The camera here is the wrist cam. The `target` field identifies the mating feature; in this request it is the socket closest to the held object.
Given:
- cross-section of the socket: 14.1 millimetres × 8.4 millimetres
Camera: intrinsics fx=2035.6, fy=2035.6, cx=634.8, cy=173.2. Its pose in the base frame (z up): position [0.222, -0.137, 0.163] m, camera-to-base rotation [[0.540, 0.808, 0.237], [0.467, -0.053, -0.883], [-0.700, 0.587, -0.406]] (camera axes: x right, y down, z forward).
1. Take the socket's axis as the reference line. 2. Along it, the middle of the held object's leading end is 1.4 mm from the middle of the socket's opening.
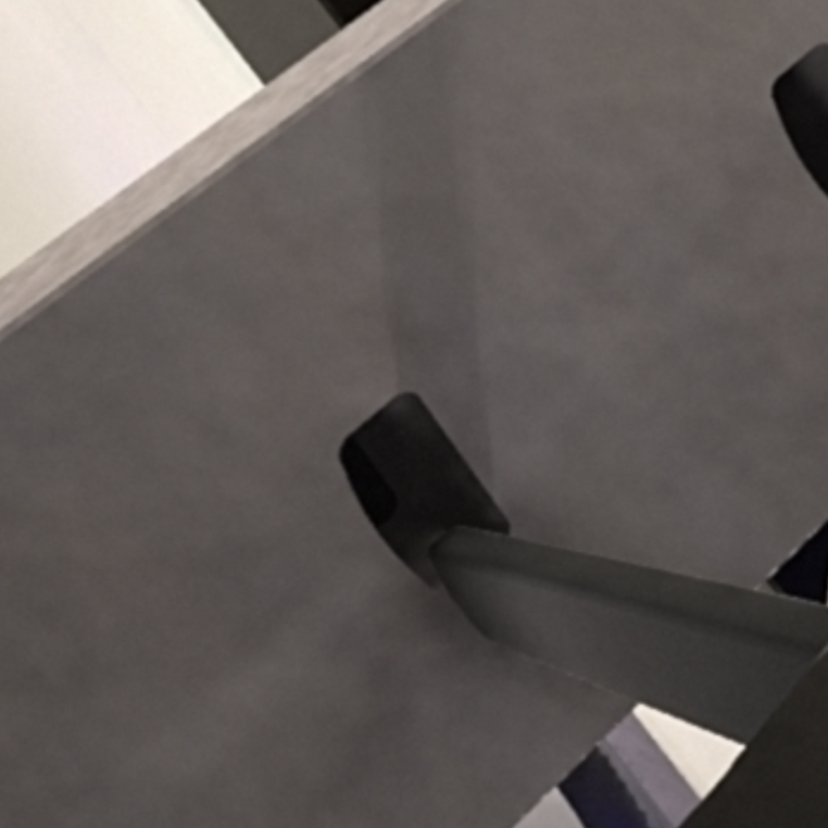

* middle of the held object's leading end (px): [465, 582]
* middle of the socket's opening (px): [421, 496]
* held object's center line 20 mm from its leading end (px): [583, 621]
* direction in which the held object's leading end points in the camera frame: [-0.45, 0.05, 0.89]
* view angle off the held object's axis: 23°
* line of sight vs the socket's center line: 23°
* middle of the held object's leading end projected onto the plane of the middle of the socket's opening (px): [457, 579]
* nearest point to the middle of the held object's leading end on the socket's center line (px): [429, 498]
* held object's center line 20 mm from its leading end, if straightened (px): [589, 621]

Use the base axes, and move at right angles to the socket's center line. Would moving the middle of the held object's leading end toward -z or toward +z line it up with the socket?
-z

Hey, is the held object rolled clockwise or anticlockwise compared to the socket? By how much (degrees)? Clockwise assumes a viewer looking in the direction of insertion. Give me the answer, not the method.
1° clockwise

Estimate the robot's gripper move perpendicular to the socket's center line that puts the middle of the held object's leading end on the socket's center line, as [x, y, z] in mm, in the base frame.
[-6.6, 0.0, -1.5]

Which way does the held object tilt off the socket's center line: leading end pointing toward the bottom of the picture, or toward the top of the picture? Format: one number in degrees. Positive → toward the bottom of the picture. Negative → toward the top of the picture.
0

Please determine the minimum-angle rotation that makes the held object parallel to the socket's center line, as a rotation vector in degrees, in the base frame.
[-1, 0, -1]

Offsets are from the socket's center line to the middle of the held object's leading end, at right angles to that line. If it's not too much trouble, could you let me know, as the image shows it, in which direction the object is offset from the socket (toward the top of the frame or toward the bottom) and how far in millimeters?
Toward the bottom of the frame, 5 mm

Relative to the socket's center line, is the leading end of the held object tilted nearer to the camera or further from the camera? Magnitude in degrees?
1° further

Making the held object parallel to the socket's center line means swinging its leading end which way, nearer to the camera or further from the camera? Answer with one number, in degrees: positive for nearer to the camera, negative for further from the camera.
1

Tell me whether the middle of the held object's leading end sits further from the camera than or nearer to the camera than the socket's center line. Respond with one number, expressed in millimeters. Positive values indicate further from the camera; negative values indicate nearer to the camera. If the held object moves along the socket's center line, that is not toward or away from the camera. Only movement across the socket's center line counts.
5

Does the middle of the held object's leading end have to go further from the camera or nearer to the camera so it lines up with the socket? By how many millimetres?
5 mm nearer
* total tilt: 1°
